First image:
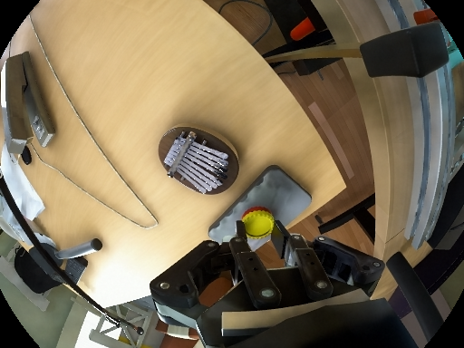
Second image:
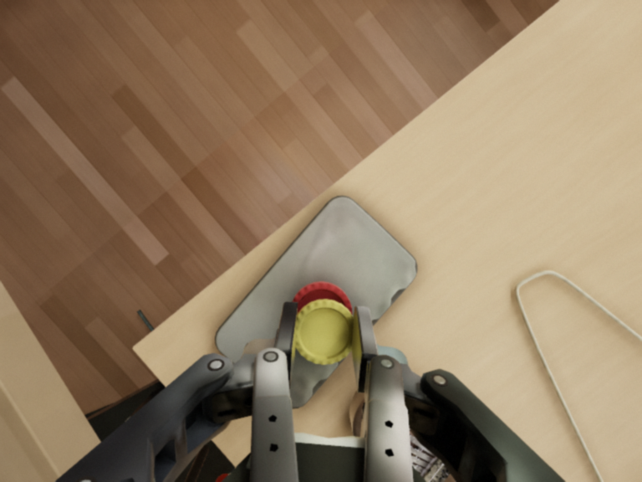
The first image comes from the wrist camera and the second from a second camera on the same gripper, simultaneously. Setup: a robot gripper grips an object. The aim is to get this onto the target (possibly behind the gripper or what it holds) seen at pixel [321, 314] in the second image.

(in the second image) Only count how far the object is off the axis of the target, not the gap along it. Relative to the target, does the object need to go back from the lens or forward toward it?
Forward toward the lens, 8 mm.

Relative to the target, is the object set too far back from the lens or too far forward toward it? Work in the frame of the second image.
Too far back from the lens, 8 mm.

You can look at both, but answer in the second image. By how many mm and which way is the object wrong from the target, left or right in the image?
1 mm right

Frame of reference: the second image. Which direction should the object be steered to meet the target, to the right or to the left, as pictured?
It should be steered to the left.

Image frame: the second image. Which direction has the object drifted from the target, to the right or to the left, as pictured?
It has drifted to the right.
